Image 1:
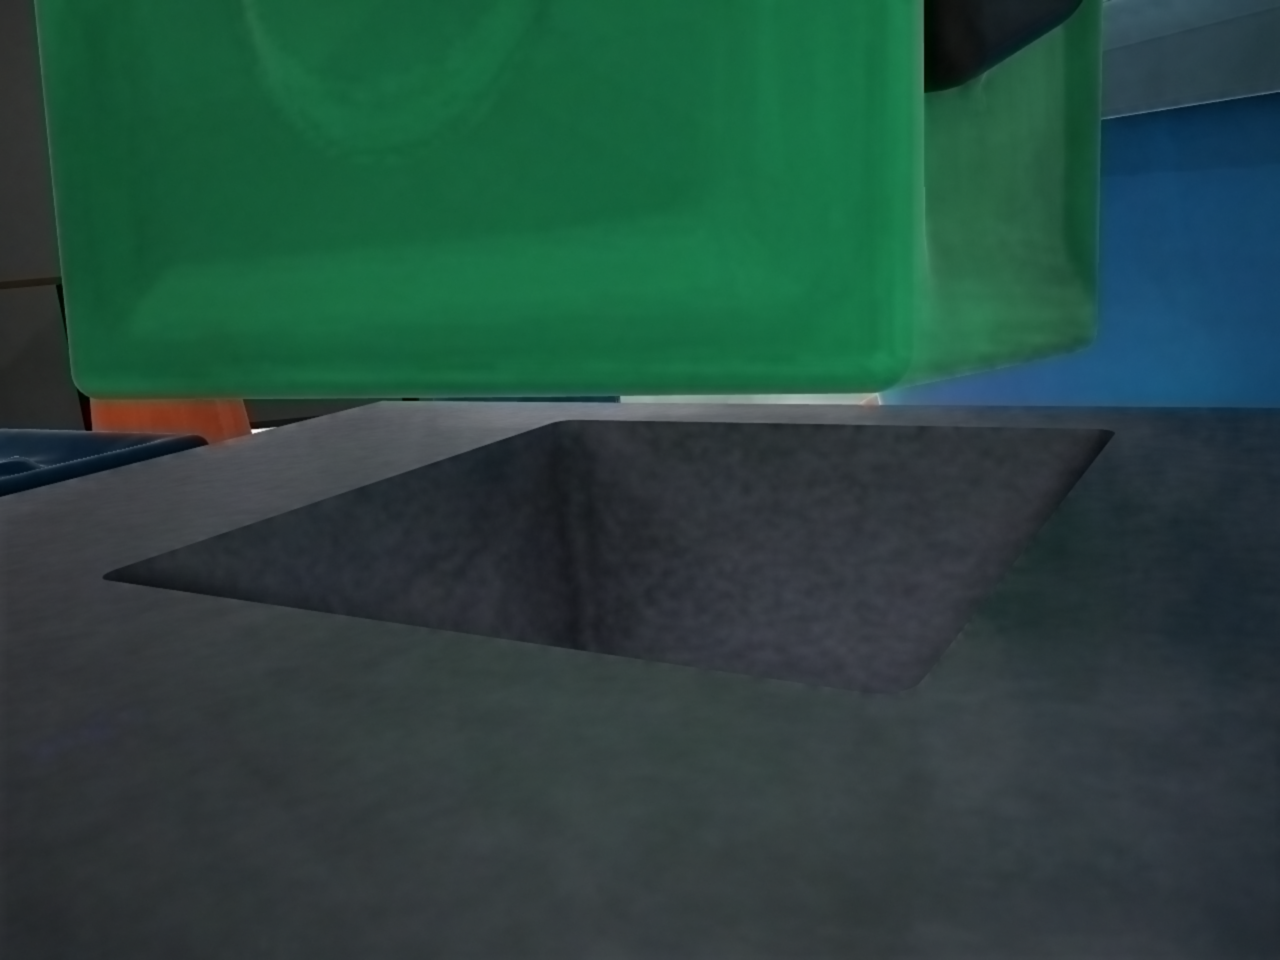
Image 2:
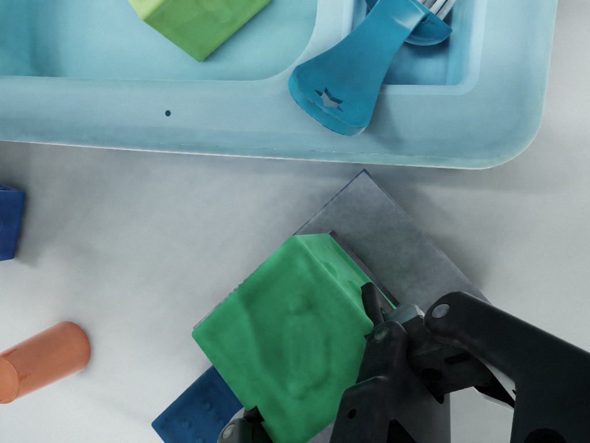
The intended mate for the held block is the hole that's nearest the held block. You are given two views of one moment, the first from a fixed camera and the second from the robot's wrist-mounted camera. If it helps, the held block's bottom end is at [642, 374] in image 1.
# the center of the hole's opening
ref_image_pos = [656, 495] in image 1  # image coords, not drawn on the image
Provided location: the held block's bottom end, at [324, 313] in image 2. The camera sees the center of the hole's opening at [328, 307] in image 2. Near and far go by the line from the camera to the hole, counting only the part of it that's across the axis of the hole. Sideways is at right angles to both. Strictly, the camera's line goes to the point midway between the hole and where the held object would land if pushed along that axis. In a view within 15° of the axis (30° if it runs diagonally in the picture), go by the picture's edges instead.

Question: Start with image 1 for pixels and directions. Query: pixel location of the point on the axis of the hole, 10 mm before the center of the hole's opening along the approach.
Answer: [645, 360]

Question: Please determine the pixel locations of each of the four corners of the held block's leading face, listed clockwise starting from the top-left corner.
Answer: [62, 402], [546, 365], [1101, 352], [900, 397]

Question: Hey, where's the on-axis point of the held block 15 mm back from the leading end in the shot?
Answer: [634, 161]

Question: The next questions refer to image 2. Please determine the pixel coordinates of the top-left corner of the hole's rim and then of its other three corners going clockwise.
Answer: [253, 300], [332, 228], [411, 316], [324, 384]

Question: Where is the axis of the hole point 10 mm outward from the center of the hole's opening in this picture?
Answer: [325, 314]

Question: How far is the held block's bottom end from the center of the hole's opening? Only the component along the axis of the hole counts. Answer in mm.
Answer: 9.0 mm

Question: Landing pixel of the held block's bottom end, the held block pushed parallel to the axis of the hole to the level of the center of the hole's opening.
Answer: [327, 307]

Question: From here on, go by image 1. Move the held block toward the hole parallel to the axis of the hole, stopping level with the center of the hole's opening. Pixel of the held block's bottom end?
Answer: [652, 494]

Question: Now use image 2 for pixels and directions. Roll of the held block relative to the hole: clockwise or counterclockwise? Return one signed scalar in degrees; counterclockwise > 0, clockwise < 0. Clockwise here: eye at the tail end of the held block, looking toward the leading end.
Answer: 1

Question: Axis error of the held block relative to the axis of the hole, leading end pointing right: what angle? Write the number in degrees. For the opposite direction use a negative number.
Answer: 6

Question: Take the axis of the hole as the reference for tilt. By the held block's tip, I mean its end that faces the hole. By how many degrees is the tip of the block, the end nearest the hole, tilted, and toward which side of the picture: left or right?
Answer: 6° to the right

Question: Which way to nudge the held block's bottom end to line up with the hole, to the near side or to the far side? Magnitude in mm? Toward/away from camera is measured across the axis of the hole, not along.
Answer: 0.4 mm to the near side

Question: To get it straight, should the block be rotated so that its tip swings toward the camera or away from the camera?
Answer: Toward the camera

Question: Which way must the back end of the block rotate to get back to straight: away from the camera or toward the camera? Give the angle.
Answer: Away from the camera, 2°

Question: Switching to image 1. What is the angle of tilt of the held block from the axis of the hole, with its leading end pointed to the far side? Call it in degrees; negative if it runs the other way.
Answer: -6
